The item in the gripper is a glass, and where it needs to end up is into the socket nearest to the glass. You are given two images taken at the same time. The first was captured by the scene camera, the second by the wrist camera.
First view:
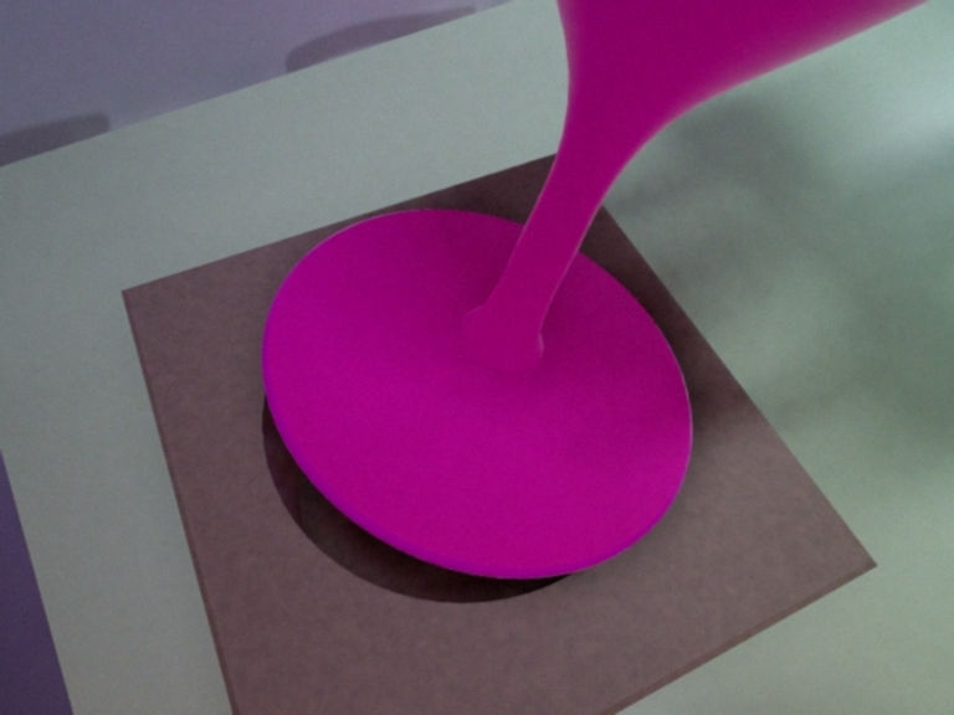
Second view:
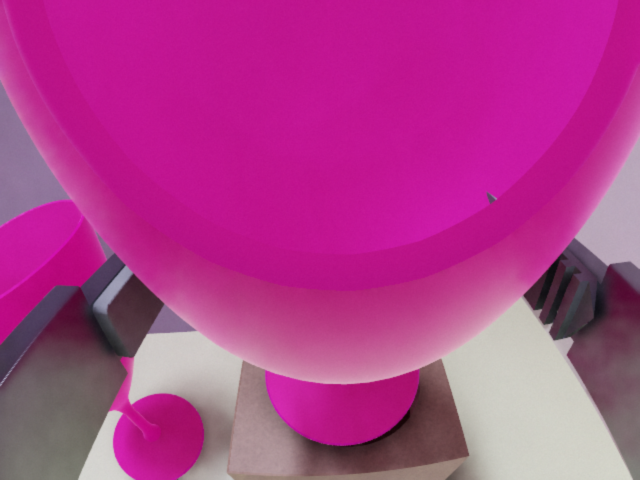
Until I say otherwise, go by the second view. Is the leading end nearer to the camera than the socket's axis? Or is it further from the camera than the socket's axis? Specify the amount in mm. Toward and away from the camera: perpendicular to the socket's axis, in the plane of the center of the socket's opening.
Nearer, 3 mm

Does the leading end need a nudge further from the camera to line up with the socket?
Yes

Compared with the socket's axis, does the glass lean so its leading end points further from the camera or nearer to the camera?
Further

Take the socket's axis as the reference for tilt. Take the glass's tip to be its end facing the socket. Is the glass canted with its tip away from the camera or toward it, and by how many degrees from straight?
Tip away from the camera, 15.4°

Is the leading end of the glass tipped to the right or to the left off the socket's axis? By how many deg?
Left, 0.7 degrees

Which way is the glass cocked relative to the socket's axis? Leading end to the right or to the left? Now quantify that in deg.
Left, 0.7 degrees

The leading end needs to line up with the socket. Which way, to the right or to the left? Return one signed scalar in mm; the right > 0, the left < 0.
+3

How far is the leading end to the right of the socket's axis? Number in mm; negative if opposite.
-3
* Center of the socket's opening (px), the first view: (463, 398)
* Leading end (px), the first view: (489, 365)
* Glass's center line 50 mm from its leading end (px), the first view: (609, 119)
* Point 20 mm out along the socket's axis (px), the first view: (465, 343)
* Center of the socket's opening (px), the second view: (348, 380)
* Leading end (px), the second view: (342, 369)
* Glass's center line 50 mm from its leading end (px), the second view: (342, 327)
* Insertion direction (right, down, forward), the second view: [0.06, 0.82, 0.56]
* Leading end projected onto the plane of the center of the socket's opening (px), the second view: (342, 385)
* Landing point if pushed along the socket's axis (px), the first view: (485, 407)

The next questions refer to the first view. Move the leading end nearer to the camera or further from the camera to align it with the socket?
Further

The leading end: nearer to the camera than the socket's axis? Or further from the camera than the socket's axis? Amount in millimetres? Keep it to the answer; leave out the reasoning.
Nearer, 1 mm
